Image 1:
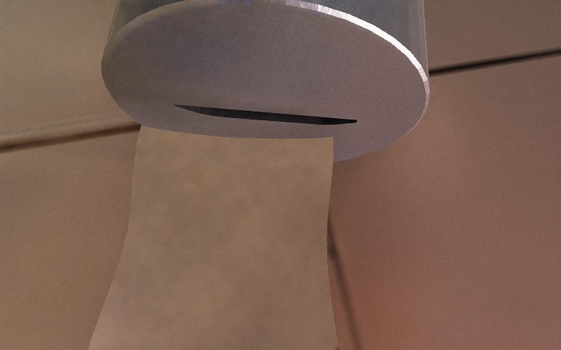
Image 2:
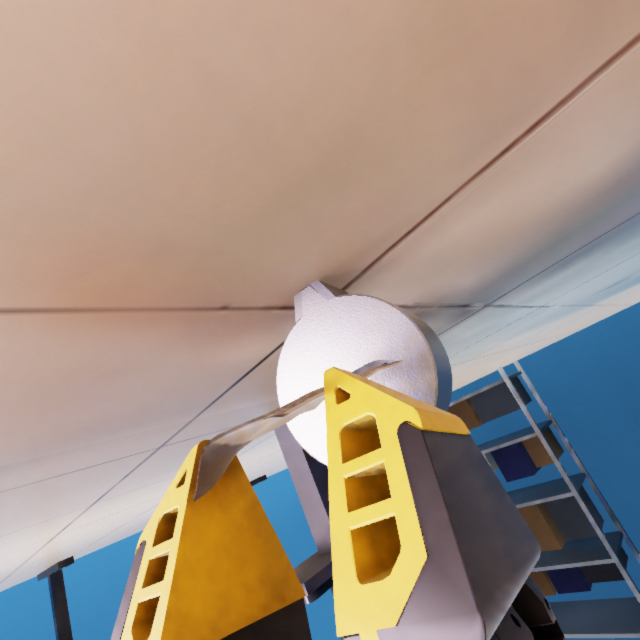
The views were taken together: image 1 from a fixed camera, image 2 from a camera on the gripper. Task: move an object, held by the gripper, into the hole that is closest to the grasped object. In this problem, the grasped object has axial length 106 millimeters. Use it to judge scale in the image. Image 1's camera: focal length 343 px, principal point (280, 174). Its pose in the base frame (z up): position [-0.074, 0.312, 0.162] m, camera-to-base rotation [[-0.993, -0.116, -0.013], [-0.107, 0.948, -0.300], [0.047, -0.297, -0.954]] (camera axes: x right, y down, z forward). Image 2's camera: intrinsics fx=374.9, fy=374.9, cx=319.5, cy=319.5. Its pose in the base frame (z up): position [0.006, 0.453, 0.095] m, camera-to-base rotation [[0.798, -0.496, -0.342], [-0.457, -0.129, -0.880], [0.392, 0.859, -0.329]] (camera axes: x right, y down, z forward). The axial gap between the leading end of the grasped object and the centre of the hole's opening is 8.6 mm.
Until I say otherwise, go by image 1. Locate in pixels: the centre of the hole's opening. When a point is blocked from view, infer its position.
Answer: (266, 116)
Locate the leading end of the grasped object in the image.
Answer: (238, 133)
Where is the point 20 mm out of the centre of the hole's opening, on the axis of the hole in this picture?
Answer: (261, 175)
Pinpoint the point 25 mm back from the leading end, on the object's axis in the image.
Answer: (228, 211)
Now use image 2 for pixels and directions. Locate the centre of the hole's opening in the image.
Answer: (347, 380)
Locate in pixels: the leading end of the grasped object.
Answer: (355, 382)
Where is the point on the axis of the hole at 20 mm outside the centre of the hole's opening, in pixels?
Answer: (330, 382)
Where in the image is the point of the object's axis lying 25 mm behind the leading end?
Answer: (336, 391)
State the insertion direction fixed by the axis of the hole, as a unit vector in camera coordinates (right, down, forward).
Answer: [0.49, 0.11, 0.87]
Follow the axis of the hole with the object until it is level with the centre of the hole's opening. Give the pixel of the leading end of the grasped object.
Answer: (362, 381)
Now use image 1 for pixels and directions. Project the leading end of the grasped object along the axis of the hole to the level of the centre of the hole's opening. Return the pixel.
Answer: (241, 108)
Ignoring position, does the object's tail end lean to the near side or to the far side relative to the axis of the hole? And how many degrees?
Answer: Near side, 8 degrees
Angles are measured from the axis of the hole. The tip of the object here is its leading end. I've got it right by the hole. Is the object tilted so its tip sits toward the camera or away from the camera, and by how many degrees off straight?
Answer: Tip away from the camera, 8°
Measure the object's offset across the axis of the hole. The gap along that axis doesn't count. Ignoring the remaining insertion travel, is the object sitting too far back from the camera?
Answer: No.
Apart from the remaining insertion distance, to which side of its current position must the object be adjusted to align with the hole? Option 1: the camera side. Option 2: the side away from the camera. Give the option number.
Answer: 2
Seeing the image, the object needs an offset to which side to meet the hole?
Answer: The right
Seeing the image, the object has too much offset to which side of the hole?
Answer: The left
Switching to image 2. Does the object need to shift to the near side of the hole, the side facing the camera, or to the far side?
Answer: far
